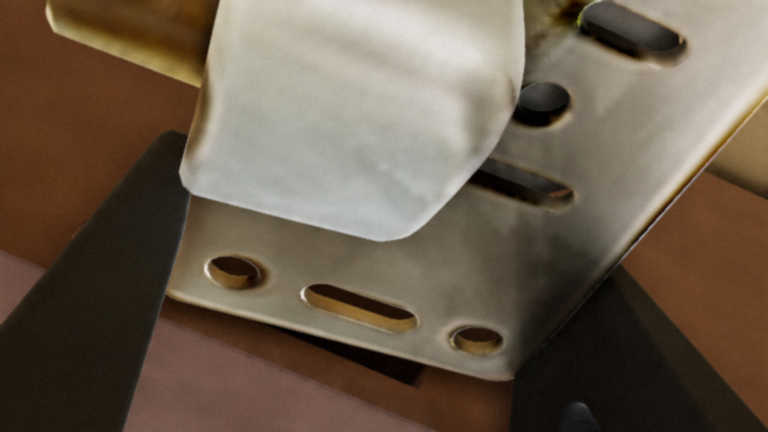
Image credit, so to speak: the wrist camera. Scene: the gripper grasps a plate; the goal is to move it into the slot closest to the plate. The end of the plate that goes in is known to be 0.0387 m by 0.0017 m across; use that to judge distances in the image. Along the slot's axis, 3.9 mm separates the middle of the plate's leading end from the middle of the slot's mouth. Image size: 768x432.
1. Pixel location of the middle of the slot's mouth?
(253, 304)
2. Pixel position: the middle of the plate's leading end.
(332, 337)
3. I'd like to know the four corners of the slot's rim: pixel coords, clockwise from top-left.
(85, 217), (427, 362), (420, 390), (68, 242)
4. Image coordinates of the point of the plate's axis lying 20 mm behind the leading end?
(399, 225)
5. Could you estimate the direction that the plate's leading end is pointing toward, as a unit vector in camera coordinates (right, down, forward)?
[-0.34, 0.59, 0.73]
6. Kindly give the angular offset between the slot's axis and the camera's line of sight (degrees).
37
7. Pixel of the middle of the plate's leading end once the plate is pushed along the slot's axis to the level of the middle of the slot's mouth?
(321, 356)
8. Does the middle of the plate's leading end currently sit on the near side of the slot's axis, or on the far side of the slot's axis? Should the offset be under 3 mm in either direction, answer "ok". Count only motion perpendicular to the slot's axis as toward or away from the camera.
ok
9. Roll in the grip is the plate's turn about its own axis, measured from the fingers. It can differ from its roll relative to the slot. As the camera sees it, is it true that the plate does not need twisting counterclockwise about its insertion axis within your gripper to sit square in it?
No
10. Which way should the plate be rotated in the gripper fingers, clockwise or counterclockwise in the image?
Counterclockwise
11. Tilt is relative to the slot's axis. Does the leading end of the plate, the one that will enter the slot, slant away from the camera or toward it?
away
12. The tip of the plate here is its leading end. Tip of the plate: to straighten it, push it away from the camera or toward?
Toward
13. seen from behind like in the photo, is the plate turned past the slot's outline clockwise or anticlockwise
anticlockwise
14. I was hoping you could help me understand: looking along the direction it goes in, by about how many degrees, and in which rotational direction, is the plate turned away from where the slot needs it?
9° counterclockwise
